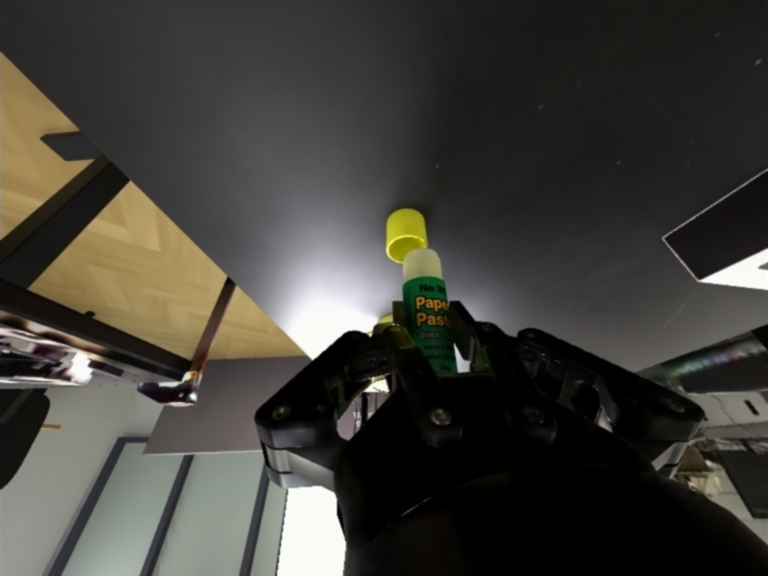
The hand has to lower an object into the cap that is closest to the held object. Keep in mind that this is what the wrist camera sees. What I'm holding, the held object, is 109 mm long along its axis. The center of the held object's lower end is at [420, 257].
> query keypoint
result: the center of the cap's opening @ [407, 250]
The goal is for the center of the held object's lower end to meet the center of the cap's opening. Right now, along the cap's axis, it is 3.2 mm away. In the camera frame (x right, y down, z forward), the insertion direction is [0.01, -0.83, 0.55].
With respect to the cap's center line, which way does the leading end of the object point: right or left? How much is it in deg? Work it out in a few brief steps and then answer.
Leading end at [420, 257]
50 mm back along its center line: [427, 321]
If it were straight, that would be at [426, 317]
The difference has a component of 0.5 px right
At about 1.57 px/mm, that's 0.5 / 1.57 = 0.3 mm
Its tail end leans asin(0.3 / 50) = 0° that way
Answer: 0°
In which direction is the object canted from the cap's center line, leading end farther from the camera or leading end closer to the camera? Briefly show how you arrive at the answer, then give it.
If it were straight, the object would be seen about 50° from end-on
It's seen about 57° from end-on
Its tail end leans 57 - 50 = 7° farther from the camera, so its leading end points closer to the camera
Answer: Closer
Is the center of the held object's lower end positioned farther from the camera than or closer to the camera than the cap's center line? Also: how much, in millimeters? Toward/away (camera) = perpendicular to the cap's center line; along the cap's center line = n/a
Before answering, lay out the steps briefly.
Leading end at [420, 257], cap at [407, 250]
Gap along the axis ≈ 3.2 mm
Pushed straight in, it lands at [420, 254]
Its miss has a component of 5.0 px farther from the camera
Scale that way ≈ 0.9 px/mm
Offset = 5.0 / 0.9 = 5.6 mm
Answer: Farther, 5.6 mm
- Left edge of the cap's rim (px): [388, 252]
